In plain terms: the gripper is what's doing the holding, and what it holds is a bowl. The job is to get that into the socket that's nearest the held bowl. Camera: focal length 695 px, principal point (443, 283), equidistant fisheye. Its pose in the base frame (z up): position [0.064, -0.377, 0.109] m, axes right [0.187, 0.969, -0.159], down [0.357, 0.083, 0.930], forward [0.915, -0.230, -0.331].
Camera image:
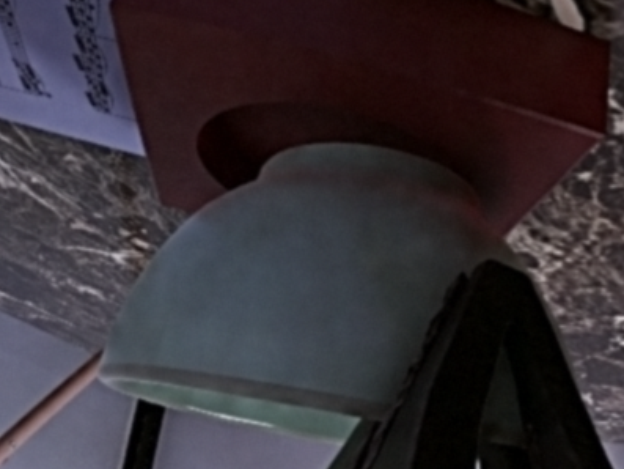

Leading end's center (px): (369, 192)
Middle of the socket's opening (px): (331, 180)
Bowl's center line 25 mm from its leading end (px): (354, 284)
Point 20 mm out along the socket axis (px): (314, 249)
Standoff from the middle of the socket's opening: 3 mm
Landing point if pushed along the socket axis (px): (372, 182)
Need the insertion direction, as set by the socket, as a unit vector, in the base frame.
[0.00, 0.00, -1.00]
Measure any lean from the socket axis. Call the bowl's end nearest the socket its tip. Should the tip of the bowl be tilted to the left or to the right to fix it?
The tip should be tilted to the right.
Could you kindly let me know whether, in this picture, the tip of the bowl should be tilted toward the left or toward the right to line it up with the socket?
The tip should be tilted toward the right.
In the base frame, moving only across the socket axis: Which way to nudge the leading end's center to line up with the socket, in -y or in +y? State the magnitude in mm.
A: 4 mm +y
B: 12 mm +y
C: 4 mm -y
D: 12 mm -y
D
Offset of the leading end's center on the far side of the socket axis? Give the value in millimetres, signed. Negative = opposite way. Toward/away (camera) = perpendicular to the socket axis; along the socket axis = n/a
-5
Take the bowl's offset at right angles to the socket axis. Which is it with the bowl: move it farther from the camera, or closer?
Move it farther from the camera, 5 mm.
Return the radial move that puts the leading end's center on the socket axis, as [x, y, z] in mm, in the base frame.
[0.3, -11.7, 0.0]
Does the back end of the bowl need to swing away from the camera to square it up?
No
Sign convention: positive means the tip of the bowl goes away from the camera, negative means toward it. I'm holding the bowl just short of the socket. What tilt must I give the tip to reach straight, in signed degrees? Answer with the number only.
3
